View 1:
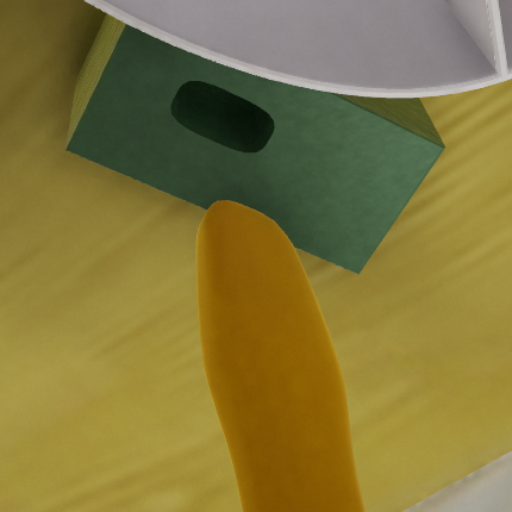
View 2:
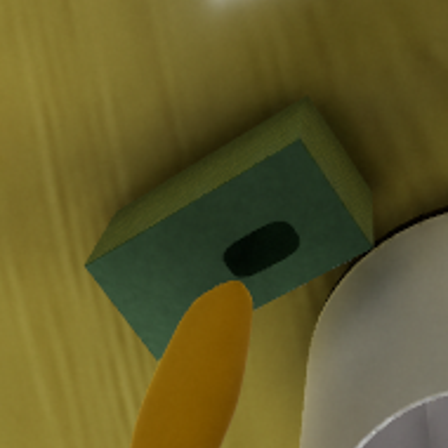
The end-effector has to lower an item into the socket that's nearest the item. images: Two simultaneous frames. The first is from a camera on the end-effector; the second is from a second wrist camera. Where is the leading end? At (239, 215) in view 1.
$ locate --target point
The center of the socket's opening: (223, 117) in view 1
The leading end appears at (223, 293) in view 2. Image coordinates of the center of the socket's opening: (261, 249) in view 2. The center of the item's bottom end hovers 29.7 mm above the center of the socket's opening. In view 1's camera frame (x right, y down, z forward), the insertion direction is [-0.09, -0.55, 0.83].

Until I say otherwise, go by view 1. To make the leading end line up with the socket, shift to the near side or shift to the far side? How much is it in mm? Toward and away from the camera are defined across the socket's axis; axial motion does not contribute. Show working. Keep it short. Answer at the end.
View 1: leading end at (239, 215), socket at (223, 117)
View 2: leading end at (223, 293), socket at (261, 249)
Let g be the gap along the axis, d the offset away from view 1's camera, and s the offset to the right in view 1
s ≈ 0.6 mm
In view 1 it looks 18.4 mm out along the axis: 0.42 g + 0.91 d = 18.4
In view 2 it looks 12.5 mm out along the axis: 0.44 g - 0.16 d + 0.88 s = 12.5
Solving: g = 29.6 mm, d = 6.6 mm
Answer: near side, 6.6 mm
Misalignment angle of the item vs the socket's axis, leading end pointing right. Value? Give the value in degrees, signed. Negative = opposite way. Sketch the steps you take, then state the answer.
Leading end at (239, 215)
50 mm back along its center line: (276, 383)
If it were straight, that would be at (263, 382)
The difference has a component of 12.5 px right
At about 6.71 px/mm, that's 12.5 / 6.71 = 1.9 mm
Its back end leans asin(1.9 / 50) = 2° that way, so its leading end points left
Answer: -2
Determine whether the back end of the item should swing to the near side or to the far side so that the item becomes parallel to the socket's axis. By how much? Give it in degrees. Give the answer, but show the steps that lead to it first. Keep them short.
If it were straight, the item would be seen about 30° from end-on
It's seen about 31° from end-on
Its back end leans 31 - 30 = 1° to the far side, so its leading end points to the near side
Answer: near side, 1°
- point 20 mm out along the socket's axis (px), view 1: (229, 161)
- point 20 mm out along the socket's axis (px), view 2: (253, 283)
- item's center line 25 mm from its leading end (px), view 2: (206, 348)
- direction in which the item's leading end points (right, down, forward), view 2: [0.20, -0.42, 0.89]
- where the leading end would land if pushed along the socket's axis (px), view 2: (237, 242)
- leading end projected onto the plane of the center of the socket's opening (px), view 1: (230, 145)
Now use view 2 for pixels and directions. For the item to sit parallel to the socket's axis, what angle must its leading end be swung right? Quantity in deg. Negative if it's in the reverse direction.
-1
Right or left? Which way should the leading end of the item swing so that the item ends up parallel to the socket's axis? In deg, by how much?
left, 1°
